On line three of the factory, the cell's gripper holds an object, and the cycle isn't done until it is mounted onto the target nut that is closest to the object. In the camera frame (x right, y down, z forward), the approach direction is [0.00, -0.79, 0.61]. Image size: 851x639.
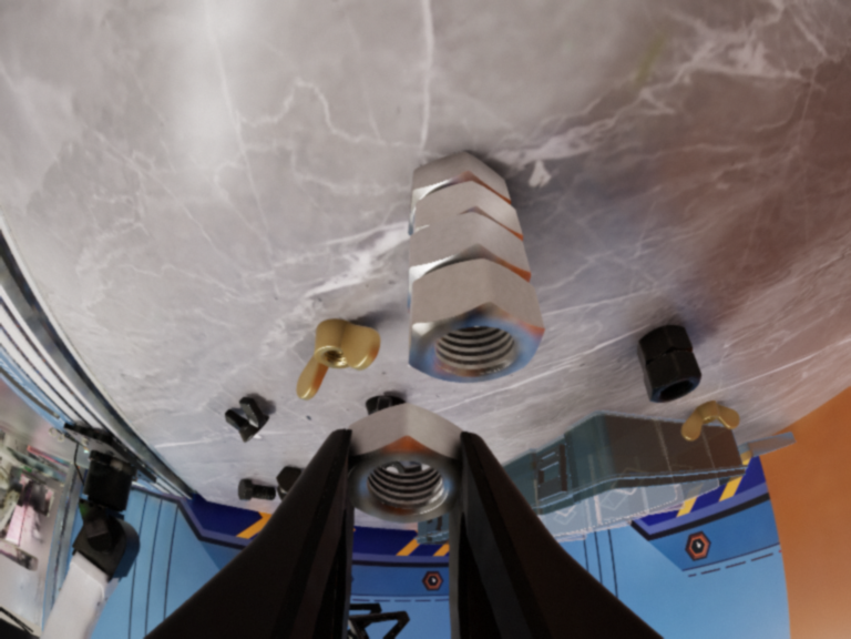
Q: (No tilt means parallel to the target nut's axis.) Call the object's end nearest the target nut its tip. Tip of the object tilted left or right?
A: Left
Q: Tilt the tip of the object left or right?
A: Right
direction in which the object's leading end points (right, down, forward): [-0.03, -0.42, 0.90]
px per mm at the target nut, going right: 5.6
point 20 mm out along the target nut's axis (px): (482, 463)
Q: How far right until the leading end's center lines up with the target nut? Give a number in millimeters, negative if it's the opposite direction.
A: +14
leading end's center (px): (405, 447)
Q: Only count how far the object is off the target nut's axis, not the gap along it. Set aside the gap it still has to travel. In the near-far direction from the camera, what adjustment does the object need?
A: Move it nearer the camera.
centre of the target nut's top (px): (474, 354)
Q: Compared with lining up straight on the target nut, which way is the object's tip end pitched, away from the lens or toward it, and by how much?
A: Away from the lens, 27°
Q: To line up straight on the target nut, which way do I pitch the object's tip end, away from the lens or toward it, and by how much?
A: Toward the lens, 27°
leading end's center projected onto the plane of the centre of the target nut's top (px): (406, 403)
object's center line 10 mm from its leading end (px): (404, 483)
